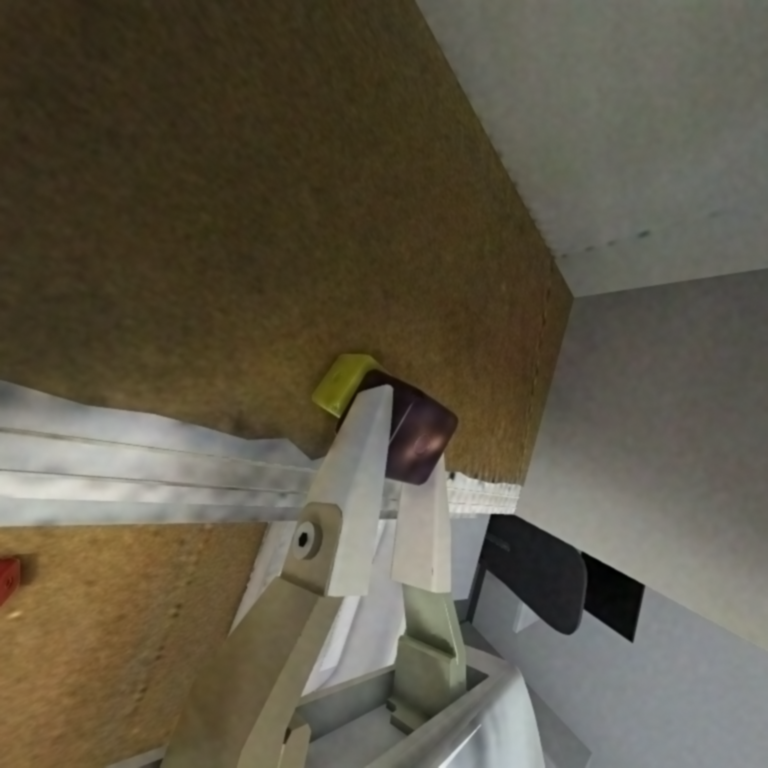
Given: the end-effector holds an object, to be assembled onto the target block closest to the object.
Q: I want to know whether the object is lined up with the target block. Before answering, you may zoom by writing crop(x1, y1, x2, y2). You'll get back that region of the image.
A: crop(270, 310, 440, 480)
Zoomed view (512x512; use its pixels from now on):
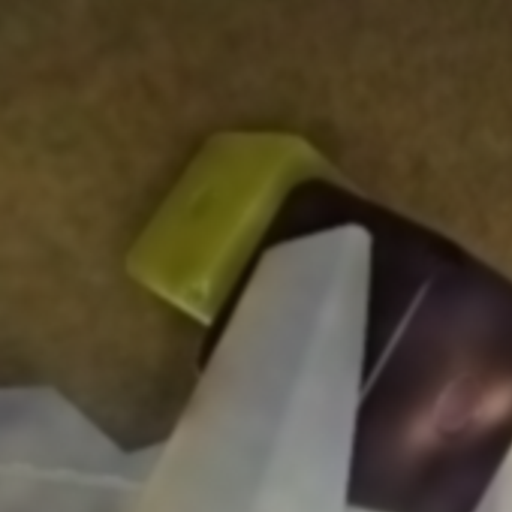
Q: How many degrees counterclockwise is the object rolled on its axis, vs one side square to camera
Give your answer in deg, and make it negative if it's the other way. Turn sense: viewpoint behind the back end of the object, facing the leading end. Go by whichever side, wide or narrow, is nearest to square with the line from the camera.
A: 7
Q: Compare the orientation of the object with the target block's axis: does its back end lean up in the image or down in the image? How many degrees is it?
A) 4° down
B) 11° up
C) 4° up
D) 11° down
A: D
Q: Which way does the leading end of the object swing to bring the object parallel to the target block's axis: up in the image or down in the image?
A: Down
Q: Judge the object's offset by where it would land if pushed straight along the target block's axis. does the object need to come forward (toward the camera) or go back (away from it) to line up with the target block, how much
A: back, 2 mm
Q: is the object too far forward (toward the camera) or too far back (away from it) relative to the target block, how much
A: too far forward, 2 mm
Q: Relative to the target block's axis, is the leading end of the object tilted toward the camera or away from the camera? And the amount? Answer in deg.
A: 5° toward
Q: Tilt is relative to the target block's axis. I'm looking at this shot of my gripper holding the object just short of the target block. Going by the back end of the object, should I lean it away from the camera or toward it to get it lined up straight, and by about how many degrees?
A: Toward the camera, 5°
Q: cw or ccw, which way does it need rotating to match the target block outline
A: cw
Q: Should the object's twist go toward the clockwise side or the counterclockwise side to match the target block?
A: clockwise
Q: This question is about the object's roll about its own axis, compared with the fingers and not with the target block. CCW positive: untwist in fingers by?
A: -8°
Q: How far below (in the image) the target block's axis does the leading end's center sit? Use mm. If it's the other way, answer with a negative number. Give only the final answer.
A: 6
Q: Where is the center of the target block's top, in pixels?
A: (312, 265)
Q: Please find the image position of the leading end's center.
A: (315, 301)
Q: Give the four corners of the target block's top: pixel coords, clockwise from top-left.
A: (298, 132), (414, 238), (326, 388), (189, 298)
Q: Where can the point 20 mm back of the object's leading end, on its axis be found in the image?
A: (387, 353)
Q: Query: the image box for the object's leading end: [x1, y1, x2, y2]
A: [181, 166, 426, 414]
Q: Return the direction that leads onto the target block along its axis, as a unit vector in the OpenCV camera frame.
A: [-0.57, -0.10, 0.82]
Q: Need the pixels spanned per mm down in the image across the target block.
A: 5.6
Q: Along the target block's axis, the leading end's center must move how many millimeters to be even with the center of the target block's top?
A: 7 mm
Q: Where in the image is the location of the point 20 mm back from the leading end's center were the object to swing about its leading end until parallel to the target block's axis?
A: (388, 327)
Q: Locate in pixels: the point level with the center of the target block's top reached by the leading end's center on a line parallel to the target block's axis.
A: (293, 293)
